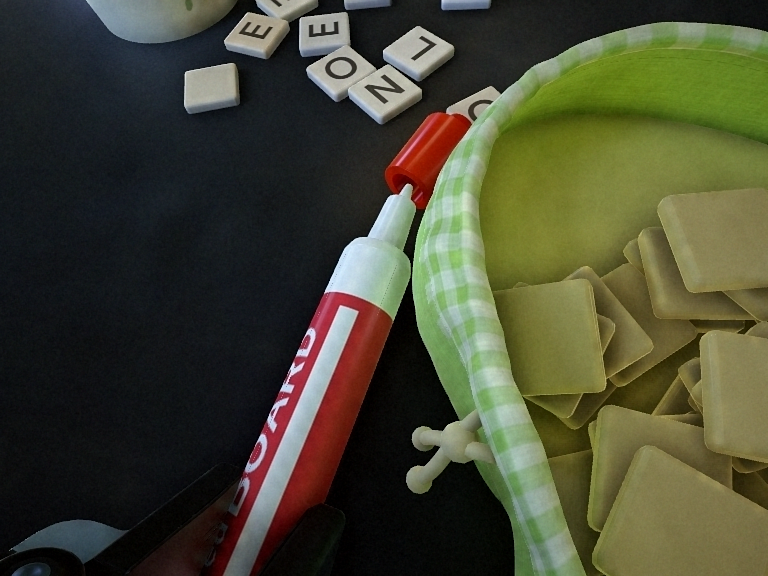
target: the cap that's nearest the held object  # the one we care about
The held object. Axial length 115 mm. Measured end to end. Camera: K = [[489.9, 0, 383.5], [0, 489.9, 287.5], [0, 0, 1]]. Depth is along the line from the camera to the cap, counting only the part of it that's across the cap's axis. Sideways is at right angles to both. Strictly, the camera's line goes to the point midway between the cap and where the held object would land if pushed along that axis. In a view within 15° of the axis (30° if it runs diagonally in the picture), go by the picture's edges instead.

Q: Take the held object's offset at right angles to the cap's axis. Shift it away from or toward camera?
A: Away
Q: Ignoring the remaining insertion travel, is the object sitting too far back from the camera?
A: No.
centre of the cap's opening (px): (407, 188)
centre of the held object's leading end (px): (409, 185)
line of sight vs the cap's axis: 60°
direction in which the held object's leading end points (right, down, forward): [0.35, -0.86, 0.37]
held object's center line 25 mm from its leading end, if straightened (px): (352, 251)
